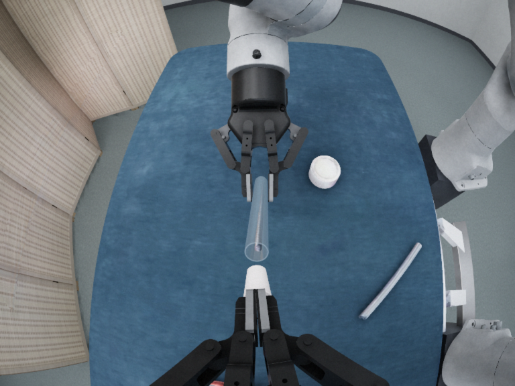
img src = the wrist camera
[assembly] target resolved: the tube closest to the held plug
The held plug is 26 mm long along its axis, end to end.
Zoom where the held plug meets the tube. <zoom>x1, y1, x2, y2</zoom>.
<zoom>200, 220, 300, 320</zoom>
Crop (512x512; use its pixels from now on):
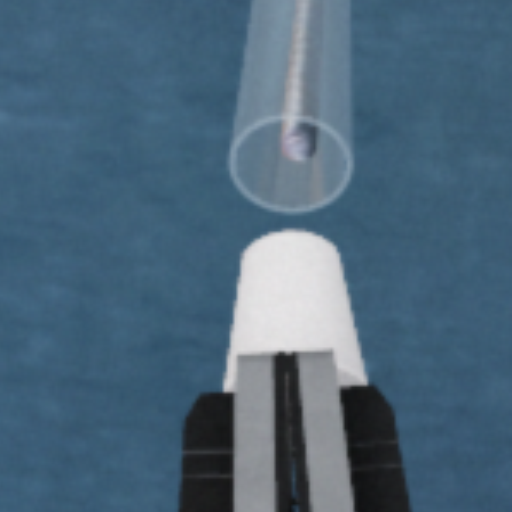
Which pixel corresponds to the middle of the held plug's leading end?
(290,256)
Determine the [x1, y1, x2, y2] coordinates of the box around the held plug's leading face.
[242, 228, 339, 282]
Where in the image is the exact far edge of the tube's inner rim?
(288,209)
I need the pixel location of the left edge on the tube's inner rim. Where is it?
(235,163)
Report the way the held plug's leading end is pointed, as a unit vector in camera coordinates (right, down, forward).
[-0.03, -0.58, 0.82]
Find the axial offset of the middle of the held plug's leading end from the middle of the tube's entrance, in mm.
19.2
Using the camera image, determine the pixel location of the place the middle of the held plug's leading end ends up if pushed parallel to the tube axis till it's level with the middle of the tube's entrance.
(294,185)
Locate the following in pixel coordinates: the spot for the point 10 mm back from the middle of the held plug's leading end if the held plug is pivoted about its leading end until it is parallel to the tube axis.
(288,298)
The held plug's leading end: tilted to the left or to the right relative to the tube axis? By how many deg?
4 deg left
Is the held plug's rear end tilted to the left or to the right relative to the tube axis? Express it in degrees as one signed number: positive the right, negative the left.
4
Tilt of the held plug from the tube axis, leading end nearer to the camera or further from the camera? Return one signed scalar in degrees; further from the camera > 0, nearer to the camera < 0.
-14
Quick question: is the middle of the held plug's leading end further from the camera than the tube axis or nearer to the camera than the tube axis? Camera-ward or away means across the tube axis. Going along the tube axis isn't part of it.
further
